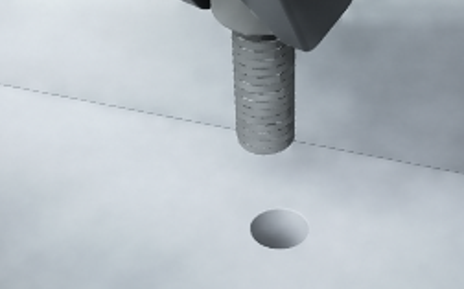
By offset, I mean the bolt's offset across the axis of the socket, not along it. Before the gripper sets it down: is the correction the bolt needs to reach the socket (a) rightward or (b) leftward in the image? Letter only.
a
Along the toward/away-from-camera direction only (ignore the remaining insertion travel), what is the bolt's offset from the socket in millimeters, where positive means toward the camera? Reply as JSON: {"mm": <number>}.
{"mm": 1.5}
